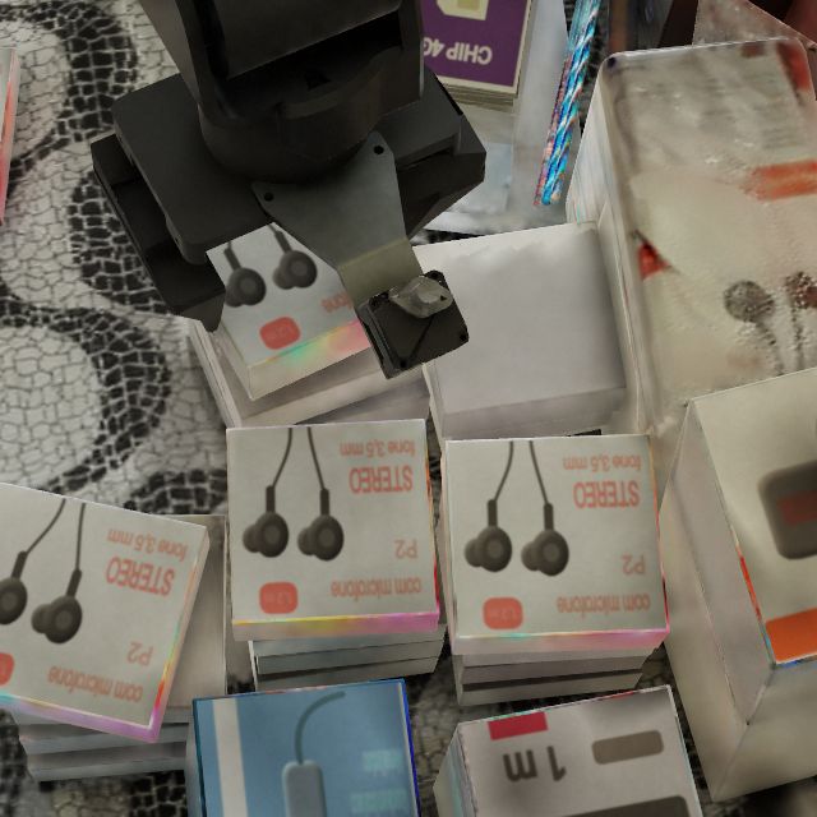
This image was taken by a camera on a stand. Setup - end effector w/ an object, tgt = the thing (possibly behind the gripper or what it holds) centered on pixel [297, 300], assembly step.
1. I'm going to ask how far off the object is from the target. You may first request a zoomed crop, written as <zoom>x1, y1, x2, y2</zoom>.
<zoom>90, 70, 520, 500</zoom>
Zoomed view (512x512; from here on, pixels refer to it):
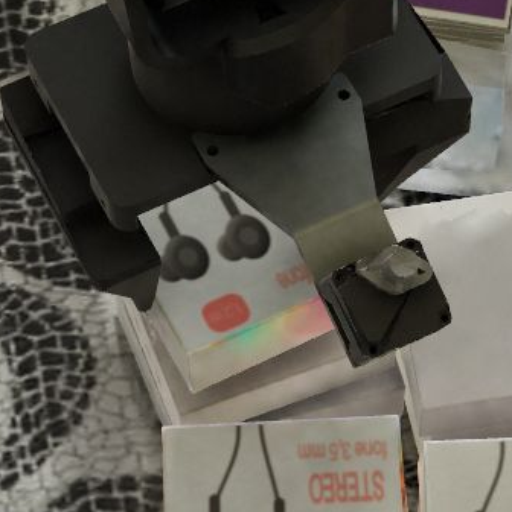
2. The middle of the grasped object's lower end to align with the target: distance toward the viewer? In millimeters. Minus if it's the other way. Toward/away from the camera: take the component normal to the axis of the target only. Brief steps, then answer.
Lower end at x=247, y=256, target at x=247, y=273
Gap along the axis ≈ 12.7 mm
Pushed straight on, it lands at x=246, y=273
Its miss has a component of 0.2 px away from the viewer
Scale that way ≈ 2.8 px/mm
Offset = 0.2 / 2.8 = 0.1 mm
So: 0.1
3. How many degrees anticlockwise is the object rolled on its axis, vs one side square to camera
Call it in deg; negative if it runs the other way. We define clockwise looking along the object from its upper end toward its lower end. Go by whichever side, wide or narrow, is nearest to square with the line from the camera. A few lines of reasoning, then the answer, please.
Across its lower end, its midline runs from x=140, y=304 to x=351, y=210
Square to the camera, that would run from x=129, y=267 to x=364, y=246
So it's rolled about 22° anticlockwise
So: 22
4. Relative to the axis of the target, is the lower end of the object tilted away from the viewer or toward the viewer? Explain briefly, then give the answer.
If it were straight, the object would be seen about 26° from end-on
It's seen about 33° from end-on
Its upper end leans 33 - 26 = 7° away from the viewer, so its lower end points toward the viewer
So: Toward
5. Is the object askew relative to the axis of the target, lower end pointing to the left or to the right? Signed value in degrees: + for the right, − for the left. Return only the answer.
3
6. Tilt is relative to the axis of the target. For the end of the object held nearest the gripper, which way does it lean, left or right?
left
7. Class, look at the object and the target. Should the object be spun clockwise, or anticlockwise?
clockwise
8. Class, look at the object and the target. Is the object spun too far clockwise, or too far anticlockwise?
anticlockwise
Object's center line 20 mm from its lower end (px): x=243, y=222
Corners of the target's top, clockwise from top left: x=99, y=210, x=310, y=140, x=397, y=337, x=181, y=414
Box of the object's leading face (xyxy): [90, 127, 406, 394]
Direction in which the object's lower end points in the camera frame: [0.00, 0.49, 0.87]
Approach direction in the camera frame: [-0.05, 0.38, 0.92]
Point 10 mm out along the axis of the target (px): x=247, y=260
